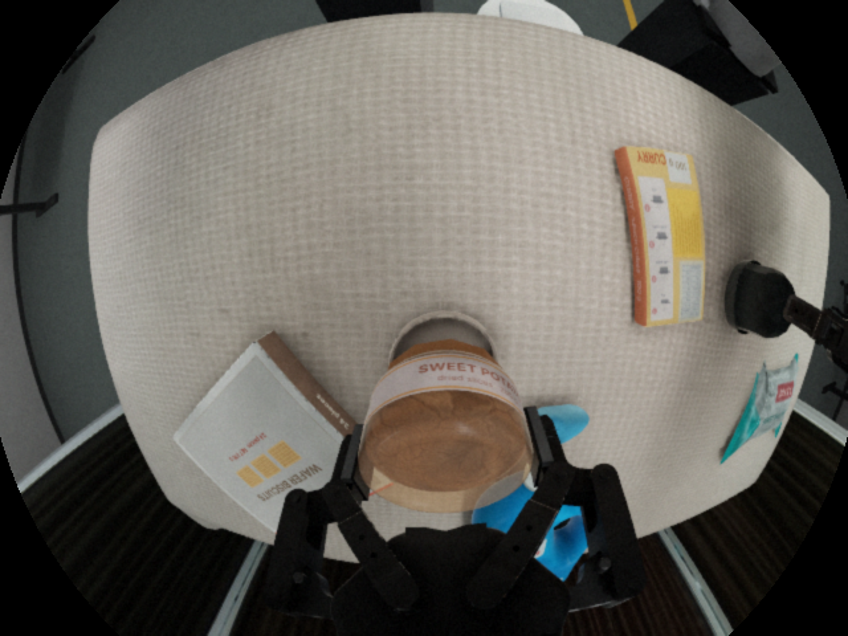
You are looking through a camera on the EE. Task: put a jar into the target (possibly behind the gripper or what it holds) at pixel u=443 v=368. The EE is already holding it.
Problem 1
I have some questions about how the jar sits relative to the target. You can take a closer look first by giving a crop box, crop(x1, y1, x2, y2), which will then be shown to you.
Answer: crop(340, 260, 660, 580)
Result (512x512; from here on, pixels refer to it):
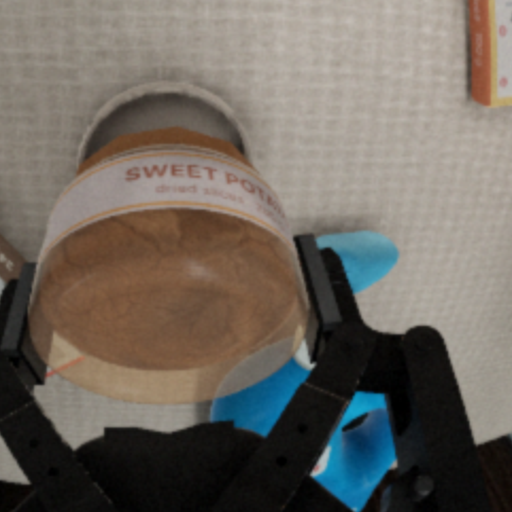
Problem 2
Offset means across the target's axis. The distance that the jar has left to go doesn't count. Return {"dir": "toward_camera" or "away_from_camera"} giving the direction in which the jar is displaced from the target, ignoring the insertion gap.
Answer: {"dir": "toward_camera"}
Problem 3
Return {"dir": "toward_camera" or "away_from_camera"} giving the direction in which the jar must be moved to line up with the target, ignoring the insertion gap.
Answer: {"dir": "away_from_camera"}
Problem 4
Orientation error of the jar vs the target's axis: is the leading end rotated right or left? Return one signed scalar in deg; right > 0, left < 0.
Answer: 0.9
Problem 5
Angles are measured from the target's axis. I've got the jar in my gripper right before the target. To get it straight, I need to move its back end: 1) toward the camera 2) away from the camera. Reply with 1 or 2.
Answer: 1
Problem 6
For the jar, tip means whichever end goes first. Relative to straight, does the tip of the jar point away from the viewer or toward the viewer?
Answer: toward
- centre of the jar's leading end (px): [166, 211]
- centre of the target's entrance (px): [165, 173]
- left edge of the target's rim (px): [82, 177]
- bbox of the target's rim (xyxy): [82, 92, 248, 244]
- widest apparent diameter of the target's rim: 166 px
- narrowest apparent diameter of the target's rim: 150 px
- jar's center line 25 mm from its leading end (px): [167, 259]
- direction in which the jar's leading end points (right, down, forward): [0.04, -0.47, 0.88]
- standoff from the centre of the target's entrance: 42 mm
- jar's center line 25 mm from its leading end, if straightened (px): [168, 246]
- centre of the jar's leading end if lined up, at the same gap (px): [167, 218]
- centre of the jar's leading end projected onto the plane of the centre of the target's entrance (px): [164, 167]
